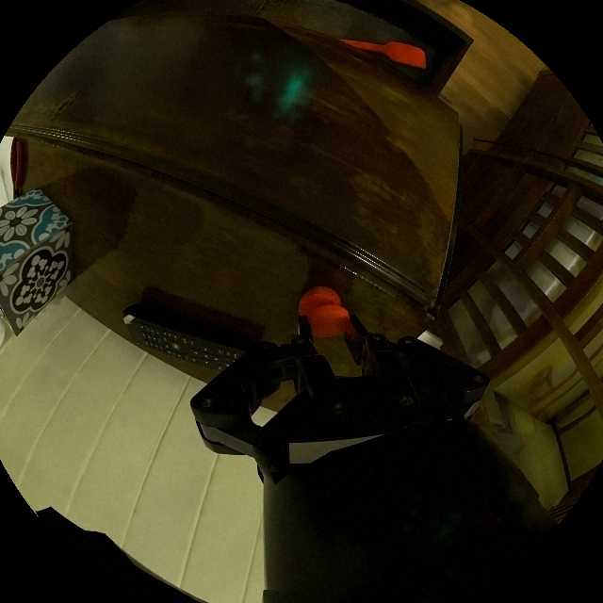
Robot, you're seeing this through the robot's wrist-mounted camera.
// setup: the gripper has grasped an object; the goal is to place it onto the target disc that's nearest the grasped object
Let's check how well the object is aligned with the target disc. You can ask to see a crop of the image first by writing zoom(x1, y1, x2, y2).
zoom(260, 230, 380, 350)
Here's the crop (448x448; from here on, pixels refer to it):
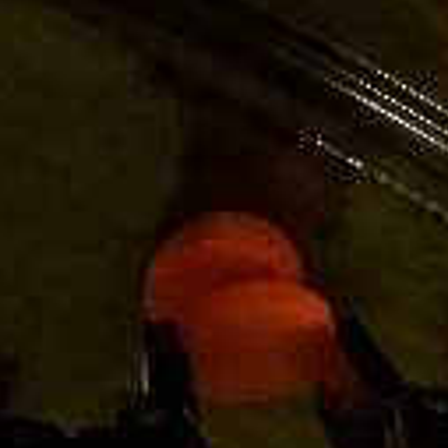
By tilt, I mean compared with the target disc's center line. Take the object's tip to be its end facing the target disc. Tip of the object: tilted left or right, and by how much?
Left by 10°
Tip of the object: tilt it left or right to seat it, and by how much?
Right by 10°
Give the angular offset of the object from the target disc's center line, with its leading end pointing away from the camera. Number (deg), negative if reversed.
-13
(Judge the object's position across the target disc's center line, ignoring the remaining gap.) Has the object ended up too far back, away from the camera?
No
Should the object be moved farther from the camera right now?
Yes
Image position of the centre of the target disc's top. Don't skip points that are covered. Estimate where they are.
[219, 303]
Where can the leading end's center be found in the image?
[251, 329]
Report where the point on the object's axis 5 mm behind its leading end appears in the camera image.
[254, 350]
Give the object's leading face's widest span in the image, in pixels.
162 px
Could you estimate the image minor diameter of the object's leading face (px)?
94 px
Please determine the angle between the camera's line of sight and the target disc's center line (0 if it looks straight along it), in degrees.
39°
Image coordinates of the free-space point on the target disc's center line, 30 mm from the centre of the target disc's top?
[206, 403]
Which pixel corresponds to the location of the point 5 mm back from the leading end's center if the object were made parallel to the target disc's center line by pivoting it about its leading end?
[250, 346]
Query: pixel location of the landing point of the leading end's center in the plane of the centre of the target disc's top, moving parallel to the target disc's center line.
[255, 285]
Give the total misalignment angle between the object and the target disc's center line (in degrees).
16°
